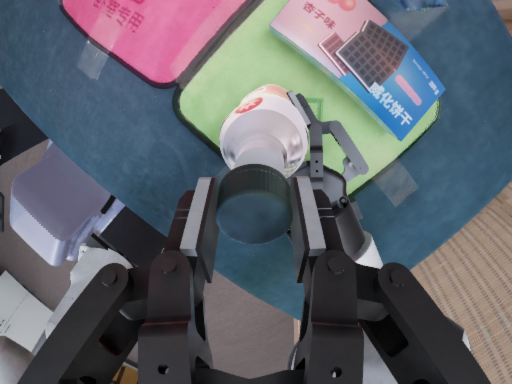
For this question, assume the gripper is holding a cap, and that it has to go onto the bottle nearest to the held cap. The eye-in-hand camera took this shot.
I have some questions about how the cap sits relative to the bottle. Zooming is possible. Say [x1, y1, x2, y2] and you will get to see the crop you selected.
[190, 140, 310, 260]
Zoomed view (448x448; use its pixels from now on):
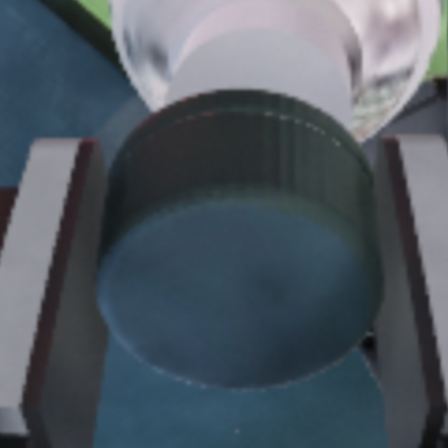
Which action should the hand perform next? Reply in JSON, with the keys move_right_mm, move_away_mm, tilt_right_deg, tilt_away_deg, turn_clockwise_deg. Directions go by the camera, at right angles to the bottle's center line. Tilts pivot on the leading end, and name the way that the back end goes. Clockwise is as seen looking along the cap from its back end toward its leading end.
{"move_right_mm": 0.6, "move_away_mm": 0.6, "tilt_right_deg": -5, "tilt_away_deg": -11, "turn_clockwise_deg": 0}
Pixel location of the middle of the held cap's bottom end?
[241, 197]
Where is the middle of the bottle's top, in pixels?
[258, 118]
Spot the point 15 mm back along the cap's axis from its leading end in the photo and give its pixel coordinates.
[239, 288]
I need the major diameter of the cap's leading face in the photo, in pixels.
267 px
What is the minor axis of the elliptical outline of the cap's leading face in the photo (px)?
206 px
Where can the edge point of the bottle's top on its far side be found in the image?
[245, 201]
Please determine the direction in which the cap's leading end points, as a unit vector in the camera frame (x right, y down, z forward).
[0.01, -0.64, 0.77]
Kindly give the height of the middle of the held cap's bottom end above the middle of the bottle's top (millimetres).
24.5 mm
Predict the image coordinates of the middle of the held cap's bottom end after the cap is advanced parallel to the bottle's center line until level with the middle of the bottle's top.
[254, 114]
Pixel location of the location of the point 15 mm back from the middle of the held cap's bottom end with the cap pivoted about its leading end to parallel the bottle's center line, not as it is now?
[230, 267]
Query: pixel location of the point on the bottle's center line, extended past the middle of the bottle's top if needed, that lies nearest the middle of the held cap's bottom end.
[245, 203]
